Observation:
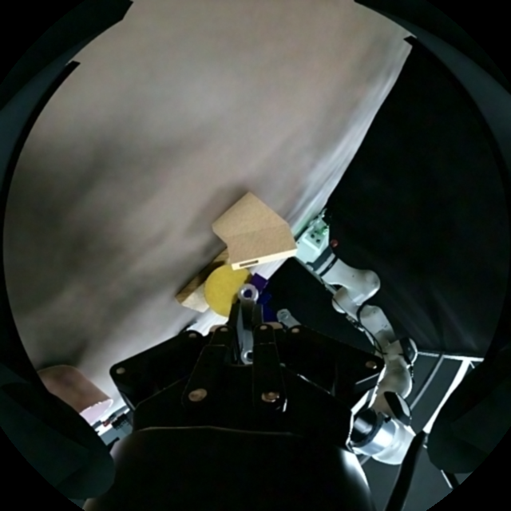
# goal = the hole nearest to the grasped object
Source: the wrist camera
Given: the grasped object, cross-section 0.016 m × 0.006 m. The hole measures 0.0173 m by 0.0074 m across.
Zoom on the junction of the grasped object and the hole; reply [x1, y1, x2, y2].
[190, 250, 310, 370]
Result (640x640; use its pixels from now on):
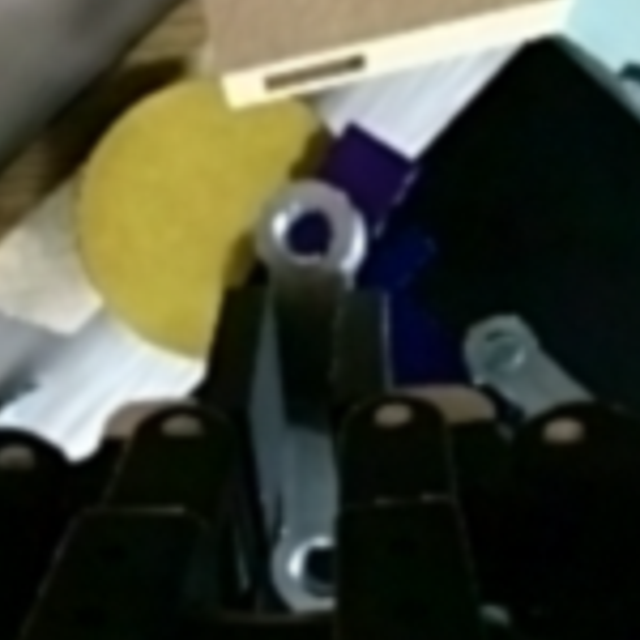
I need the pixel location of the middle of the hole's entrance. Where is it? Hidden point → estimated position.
[315, 73]
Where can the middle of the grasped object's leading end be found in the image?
[307, 182]
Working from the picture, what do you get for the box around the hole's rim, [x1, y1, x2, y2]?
[262, 52, 365, 93]
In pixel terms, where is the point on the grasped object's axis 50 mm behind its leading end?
[323, 505]
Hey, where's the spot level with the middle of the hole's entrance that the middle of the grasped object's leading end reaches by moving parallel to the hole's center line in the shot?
[278, 65]
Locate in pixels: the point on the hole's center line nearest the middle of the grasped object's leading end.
[344, 186]
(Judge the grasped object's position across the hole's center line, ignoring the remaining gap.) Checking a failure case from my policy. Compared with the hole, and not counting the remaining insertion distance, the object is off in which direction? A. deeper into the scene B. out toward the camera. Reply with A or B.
B
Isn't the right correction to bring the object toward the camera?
No
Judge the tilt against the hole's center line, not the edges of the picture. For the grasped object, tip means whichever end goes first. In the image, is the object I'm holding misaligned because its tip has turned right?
Yes
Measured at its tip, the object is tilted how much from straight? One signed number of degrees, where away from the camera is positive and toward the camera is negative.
-9°
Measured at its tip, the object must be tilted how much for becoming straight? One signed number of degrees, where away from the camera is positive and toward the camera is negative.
+9°
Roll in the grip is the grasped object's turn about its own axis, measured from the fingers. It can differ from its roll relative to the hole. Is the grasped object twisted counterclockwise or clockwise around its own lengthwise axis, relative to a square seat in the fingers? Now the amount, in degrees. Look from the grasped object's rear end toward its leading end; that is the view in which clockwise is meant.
counterclockwise, 10 degrees
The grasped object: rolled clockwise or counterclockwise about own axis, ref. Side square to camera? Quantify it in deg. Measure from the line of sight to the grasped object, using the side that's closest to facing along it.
counterclockwise, 13 degrees
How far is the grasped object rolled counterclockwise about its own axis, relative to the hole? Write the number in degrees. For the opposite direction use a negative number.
12
